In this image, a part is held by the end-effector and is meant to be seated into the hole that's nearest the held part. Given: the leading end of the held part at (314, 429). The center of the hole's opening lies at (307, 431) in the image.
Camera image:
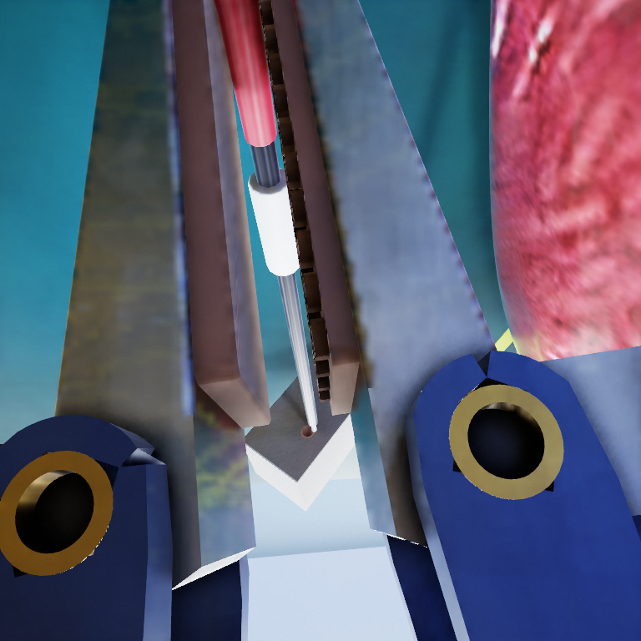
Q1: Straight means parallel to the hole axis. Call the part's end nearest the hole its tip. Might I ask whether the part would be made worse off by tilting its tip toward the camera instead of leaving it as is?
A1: No
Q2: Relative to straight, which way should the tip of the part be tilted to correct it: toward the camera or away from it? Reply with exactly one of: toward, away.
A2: toward
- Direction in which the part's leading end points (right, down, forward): [0.04, 0.50, 0.87]
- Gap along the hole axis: 1 mm
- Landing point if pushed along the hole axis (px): (314, 430)
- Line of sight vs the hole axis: 25.5°
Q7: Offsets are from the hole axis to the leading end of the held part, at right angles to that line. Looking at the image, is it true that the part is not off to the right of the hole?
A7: No
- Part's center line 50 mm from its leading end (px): (305, 384)
